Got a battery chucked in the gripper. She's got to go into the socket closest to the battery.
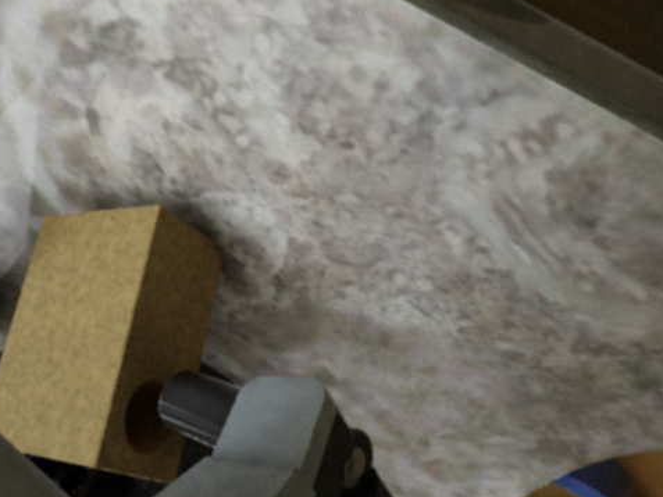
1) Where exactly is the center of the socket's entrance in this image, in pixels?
(150, 417)

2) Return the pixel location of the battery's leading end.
(180, 398)

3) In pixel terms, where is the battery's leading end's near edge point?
(158, 394)

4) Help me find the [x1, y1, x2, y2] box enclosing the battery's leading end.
[156, 368, 202, 428]

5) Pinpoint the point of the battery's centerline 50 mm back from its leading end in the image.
(355, 468)

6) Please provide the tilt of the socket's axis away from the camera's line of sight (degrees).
48°

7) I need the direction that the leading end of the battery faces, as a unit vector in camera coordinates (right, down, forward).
[-0.69, -0.10, 0.72]

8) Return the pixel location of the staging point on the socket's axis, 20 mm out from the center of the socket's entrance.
(216, 426)

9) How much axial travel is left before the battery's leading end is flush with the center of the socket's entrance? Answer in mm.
8.1 mm

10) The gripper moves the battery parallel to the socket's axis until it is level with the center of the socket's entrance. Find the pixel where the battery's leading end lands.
(155, 395)

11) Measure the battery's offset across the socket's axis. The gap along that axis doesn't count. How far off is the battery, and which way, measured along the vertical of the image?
5.2 mm toward the top

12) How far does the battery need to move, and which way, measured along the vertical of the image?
5.2 mm toward the bottom

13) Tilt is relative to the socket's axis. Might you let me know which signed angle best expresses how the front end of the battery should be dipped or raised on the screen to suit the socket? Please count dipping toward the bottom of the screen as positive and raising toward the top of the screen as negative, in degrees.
+10°

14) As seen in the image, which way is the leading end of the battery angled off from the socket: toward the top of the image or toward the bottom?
top

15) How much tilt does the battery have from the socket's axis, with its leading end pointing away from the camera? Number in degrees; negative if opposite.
+7
